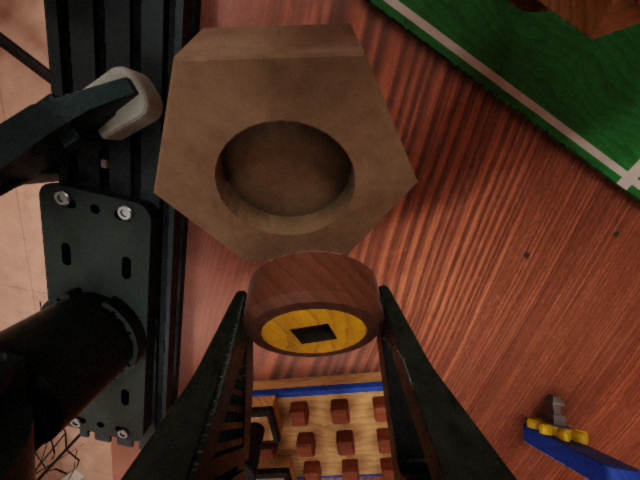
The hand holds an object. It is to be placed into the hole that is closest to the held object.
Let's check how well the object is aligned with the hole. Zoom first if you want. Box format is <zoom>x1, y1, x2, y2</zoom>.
<zoom>80, 80, 420, 420</zoom>
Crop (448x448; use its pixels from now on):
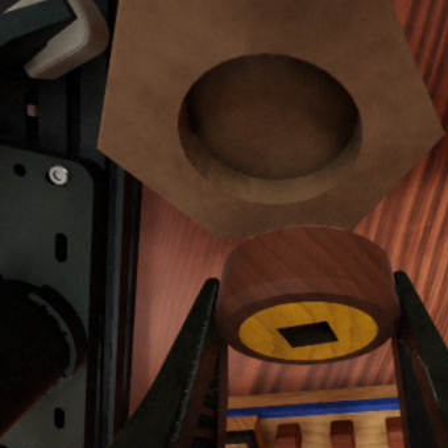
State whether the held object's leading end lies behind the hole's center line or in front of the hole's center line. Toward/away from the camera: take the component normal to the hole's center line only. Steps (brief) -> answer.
Leading end at (307, 272), hole at (272, 142)
Gap along the axis ≈ 24.4 mm
Pushed straight in, it lands at (305, 213)
Its miss has a component of 70.3 px away from the viewer
Scale that way ≈ 2.25 px/mm
Offset = 70.3 / 2.25 = 31.2 mm
Answer: Behind
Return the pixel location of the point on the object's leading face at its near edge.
(310, 221)
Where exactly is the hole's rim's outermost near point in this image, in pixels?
(268, 53)
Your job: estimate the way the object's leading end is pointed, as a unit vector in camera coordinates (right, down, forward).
[-0.03, -0.75, 0.66]
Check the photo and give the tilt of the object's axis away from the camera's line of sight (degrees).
58°
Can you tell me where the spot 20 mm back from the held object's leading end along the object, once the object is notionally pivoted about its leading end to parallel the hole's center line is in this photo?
(309, 334)
